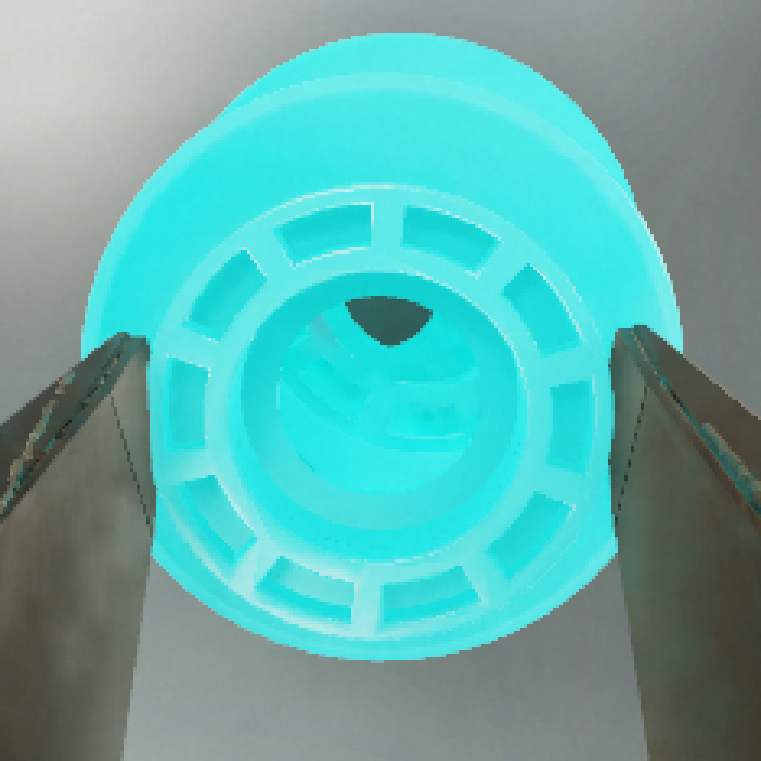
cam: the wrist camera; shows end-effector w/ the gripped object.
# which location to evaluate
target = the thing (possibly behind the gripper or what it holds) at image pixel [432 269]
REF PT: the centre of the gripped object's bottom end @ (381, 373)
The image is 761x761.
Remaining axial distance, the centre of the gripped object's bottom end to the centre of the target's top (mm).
Unclear from nearly end-on: about 9 to 28 mm. A side view would help.
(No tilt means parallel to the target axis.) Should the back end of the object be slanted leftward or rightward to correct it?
It should be slanted rightward.
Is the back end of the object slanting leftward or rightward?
It slants leftward.
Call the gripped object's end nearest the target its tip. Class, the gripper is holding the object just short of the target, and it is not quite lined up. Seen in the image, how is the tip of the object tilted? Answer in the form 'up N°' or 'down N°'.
up 8°
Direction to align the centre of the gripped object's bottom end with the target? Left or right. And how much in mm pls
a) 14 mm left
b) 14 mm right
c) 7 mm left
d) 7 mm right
d
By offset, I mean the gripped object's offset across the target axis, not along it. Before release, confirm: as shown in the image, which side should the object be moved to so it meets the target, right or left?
Right
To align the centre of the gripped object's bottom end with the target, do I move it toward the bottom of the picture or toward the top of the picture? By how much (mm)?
Up, 11 mm
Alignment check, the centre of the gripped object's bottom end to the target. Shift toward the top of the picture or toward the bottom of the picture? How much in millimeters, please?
Up, 11 mm
